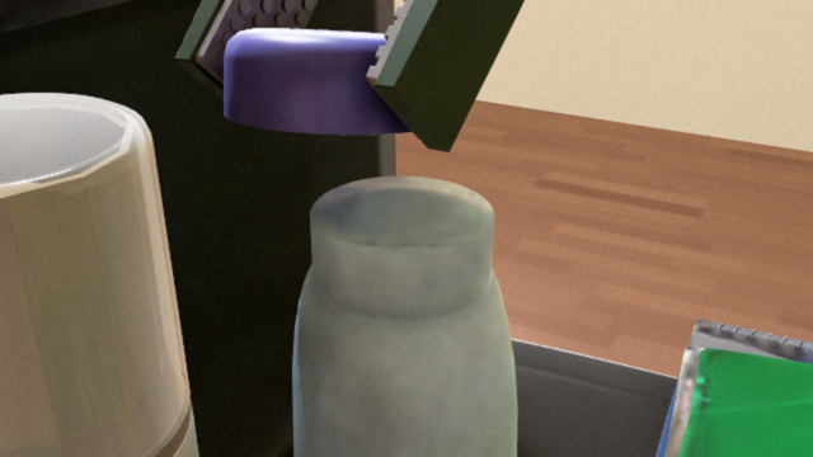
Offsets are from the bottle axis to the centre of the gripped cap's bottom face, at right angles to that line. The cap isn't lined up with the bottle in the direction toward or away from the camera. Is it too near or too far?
Too far
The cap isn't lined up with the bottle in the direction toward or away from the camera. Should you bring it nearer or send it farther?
Nearer
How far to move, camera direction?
9 mm toward the camera.
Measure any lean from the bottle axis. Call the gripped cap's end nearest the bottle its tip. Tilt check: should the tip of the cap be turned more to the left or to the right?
right
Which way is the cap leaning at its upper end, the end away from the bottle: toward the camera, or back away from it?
Back away from it
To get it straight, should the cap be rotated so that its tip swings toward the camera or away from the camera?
Away from the camera
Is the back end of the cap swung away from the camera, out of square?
Yes
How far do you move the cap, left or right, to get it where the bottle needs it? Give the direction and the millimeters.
15 mm right
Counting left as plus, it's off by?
15 mm
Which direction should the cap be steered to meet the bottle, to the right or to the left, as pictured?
It should be steered to the right.
